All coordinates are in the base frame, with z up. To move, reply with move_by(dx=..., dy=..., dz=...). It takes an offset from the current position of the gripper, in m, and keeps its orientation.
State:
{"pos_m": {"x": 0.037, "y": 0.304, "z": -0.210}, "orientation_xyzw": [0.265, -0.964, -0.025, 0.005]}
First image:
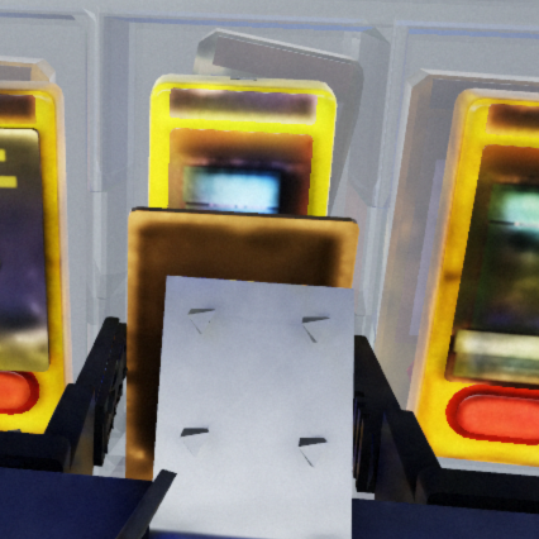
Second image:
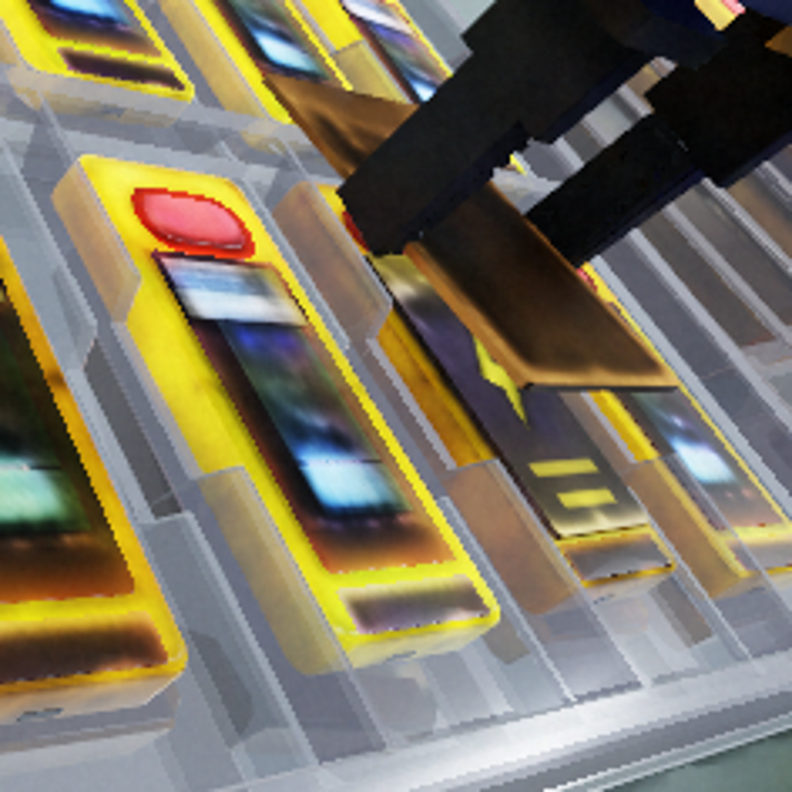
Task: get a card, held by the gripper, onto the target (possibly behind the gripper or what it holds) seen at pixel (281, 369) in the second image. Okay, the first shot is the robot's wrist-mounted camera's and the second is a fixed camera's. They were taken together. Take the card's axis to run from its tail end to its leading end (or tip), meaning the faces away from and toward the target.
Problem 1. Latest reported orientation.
[0.265, -0.964, -0.025, 0.005]
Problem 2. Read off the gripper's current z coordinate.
-0.210
